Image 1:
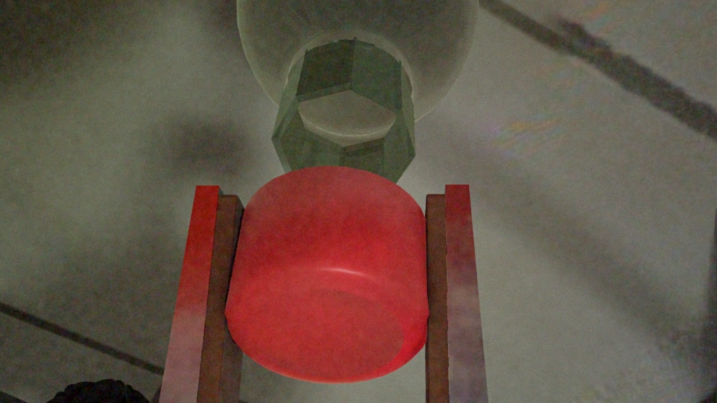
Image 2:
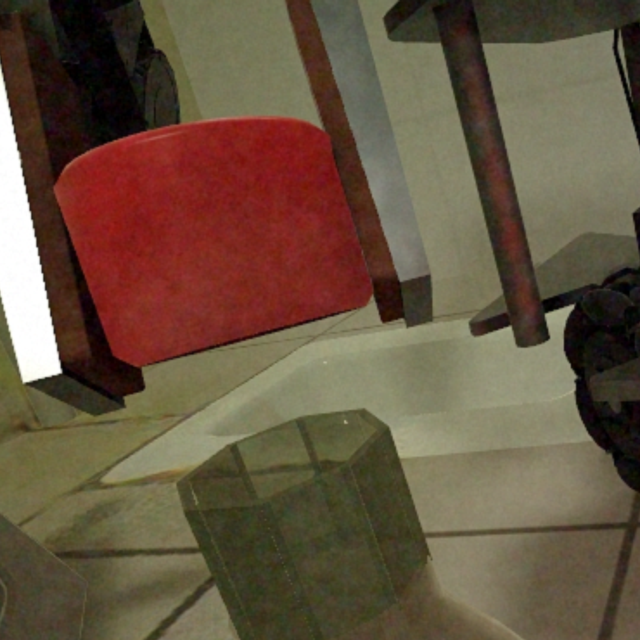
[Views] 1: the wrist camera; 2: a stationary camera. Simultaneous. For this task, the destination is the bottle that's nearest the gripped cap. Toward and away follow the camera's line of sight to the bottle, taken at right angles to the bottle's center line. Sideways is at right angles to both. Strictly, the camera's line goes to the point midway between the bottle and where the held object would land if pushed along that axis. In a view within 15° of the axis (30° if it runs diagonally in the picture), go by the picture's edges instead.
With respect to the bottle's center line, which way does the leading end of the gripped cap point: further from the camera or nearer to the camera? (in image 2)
nearer

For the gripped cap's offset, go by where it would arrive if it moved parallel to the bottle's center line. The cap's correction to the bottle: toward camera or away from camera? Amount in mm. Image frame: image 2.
Toward camera, 7.1 mm.

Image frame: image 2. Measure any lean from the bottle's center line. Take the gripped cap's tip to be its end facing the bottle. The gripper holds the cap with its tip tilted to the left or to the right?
The tip is tilted to the left.

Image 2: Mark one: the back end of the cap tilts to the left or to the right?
right
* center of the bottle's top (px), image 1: (343, 147)
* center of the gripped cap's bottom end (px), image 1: (335, 224)
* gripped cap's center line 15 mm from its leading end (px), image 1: (329, 294)
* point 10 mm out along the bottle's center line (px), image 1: (340, 177)
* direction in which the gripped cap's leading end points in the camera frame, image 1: [0.04, -0.72, 0.69]
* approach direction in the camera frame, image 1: [0.04, -0.57, 0.82]
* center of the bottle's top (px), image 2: (283, 454)
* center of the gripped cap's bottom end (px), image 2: (257, 335)
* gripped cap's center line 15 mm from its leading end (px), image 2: (218, 217)
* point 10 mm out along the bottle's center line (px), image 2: (254, 379)
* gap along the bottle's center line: 13.5 mm
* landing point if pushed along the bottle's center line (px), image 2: (293, 431)
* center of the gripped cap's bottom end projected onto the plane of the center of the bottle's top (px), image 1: (339, 181)
